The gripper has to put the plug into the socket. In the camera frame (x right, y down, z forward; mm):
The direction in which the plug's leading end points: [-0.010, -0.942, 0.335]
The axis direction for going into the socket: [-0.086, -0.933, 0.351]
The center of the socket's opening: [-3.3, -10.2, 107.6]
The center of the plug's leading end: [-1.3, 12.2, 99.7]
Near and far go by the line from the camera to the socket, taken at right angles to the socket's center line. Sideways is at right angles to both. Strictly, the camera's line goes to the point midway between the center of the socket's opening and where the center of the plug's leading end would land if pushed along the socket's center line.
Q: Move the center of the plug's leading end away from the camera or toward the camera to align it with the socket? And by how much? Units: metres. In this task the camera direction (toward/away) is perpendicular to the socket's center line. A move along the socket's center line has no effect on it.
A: 0.0005 m toward
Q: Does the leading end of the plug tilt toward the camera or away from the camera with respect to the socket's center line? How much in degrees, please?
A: 1 degree toward
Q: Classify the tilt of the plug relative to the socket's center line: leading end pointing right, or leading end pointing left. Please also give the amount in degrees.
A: 4 degrees right
